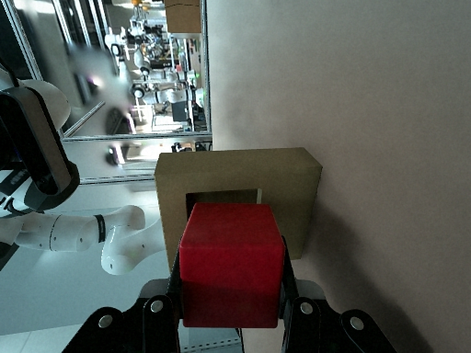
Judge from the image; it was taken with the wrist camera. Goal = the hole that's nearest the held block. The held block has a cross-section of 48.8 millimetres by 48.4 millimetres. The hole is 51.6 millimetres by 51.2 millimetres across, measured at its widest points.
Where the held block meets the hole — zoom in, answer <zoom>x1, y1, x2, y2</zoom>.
<zoom>140, 140, 320, 320</zoom>
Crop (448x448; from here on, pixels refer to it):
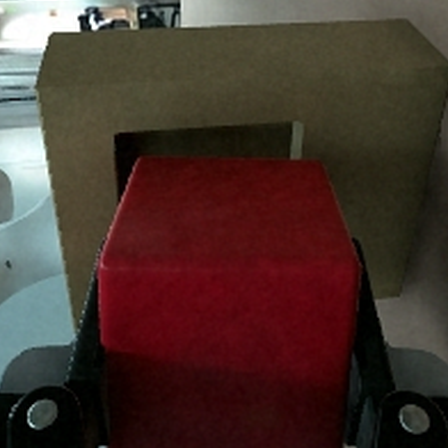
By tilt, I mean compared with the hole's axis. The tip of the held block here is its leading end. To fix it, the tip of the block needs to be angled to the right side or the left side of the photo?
It needs to be angled to the left side.
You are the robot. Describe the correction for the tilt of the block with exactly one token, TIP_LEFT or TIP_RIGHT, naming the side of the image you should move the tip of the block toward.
TIP_LEFT
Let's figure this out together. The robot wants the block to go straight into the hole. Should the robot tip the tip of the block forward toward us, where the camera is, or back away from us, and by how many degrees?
Forward toward us, 15 degrees.
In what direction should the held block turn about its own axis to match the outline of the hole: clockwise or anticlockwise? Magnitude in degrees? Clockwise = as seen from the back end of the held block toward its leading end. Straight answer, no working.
1 degree anticlockwise
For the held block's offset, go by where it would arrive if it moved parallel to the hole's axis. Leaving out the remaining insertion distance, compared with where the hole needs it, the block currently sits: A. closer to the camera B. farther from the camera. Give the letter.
B
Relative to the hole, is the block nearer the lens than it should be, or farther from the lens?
Farther
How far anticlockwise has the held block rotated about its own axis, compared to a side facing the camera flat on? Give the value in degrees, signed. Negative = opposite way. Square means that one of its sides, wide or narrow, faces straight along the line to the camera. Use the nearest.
-1
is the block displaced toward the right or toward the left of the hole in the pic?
toward the right
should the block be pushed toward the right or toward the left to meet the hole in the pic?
toward the left
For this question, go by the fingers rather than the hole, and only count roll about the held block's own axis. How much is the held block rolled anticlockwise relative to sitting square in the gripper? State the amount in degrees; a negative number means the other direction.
0
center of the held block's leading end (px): (228, 238)
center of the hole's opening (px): (209, 202)
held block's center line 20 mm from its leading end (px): (228, 282)
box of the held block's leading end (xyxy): [137, 153, 323, 316]
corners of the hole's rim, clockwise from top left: (111, 133), (304, 120), (290, 259), (124, 275)
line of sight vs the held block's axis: 30 degrees
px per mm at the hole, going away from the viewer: 2.7
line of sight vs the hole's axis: 41 degrees
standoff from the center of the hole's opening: 12.9 mm
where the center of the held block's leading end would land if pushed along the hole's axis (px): (221, 207)
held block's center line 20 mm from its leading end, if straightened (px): (240, 297)
